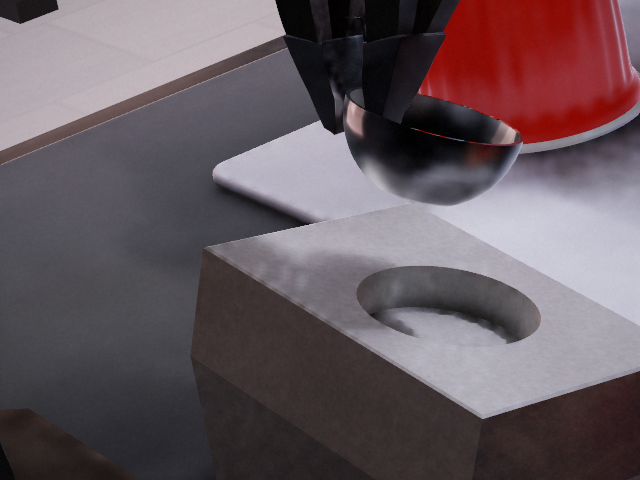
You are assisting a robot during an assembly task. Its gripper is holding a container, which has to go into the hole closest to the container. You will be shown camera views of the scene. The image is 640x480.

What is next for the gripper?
Tilt the container's rear end 6 degrees left and 8 degrees closer to the camera, pivoting on its leading end. Move the container 14 mm right and 7 mm closer to the camera. Then push it straight in.
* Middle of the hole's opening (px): [448, 304]
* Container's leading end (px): [414, 191]
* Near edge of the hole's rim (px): [443, 343]
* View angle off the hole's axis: 66 degrees
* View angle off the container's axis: 77 degrees
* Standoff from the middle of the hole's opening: 29 mm
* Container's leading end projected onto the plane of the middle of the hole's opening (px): [399, 286]
